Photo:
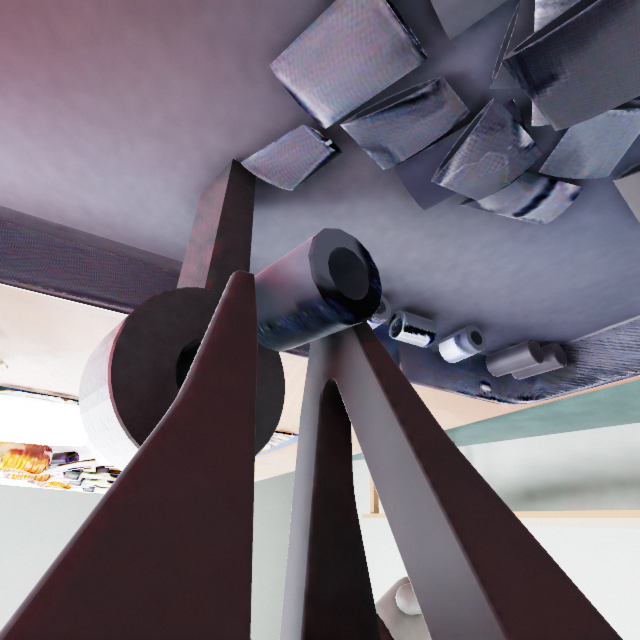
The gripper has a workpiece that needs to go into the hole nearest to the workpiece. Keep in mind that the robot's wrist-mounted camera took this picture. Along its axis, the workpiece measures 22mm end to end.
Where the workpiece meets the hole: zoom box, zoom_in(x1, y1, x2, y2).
zoom_in(70, 230, 380, 540)
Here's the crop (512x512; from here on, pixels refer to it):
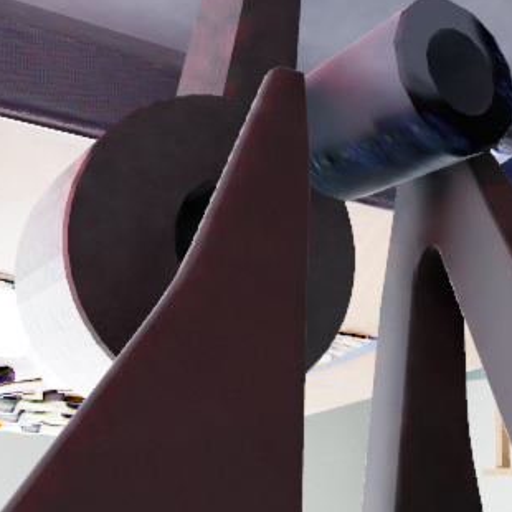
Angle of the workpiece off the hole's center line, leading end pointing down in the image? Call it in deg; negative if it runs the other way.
0
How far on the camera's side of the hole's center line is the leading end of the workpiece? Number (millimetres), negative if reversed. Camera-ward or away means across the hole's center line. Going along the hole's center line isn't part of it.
0.4
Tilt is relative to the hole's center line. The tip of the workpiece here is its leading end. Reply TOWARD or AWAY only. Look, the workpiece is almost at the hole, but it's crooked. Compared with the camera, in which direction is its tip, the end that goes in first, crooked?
AWAY
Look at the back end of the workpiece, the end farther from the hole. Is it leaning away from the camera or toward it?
Toward it
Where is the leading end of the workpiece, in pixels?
x=336, y=136
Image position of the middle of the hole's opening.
x=234, y=238
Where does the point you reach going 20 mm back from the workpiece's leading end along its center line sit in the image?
x=447, y=75
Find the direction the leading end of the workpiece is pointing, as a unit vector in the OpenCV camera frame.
[-0.64, 0.29, 0.72]
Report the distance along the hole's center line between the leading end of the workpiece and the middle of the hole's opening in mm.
31.1 mm
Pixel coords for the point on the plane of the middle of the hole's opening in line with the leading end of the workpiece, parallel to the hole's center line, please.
x=213, y=204
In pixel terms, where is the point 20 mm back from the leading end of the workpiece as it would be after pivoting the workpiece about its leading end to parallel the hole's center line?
x=456, y=70
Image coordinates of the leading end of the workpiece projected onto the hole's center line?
x=361, y=180
